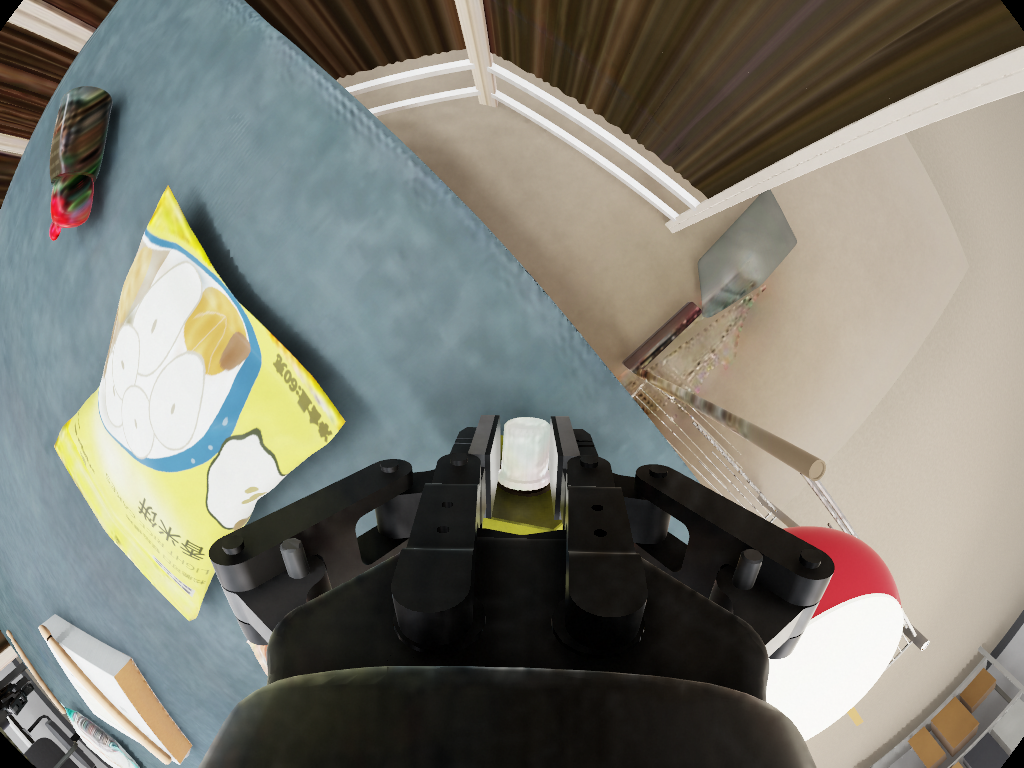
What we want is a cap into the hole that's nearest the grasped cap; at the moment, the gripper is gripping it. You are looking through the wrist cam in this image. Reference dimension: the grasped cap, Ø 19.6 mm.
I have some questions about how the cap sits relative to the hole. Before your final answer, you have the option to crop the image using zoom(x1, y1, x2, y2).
zoom(470, 420, 630, 580)
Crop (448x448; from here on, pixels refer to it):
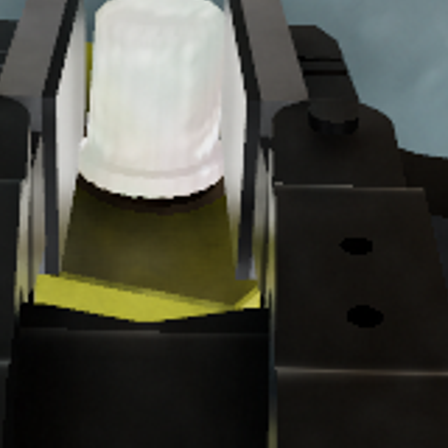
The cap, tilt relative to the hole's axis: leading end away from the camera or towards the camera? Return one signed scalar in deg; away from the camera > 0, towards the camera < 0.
-14.5
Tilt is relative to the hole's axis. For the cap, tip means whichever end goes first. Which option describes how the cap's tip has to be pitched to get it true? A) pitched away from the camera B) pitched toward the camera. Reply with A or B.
A
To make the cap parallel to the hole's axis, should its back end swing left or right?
Right
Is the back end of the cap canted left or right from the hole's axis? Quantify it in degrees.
Left, 6.4 degrees
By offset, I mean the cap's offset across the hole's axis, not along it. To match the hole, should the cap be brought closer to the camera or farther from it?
Farther
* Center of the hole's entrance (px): (148, 157)
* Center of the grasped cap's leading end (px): (151, 169)
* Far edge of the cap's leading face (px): (157, 141)
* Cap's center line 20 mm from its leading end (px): (155, 26)
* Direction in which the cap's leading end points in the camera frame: [-0.02, 0.98, 0.19]
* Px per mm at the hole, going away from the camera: 4.4
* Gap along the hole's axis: 4 mm
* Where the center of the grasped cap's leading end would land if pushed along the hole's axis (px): (147, 191)
